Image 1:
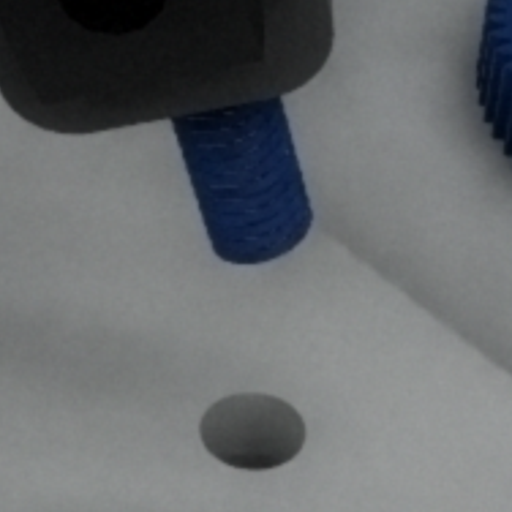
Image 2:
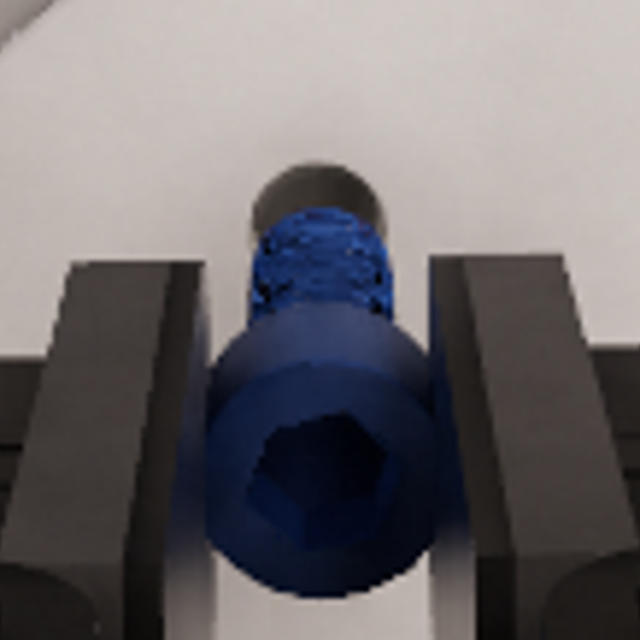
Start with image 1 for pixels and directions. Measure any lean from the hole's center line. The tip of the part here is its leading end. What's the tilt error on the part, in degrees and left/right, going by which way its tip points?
16° right

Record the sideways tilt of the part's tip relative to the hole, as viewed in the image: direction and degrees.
Right, 16°

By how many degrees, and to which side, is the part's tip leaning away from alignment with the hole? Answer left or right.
16 degrees, right
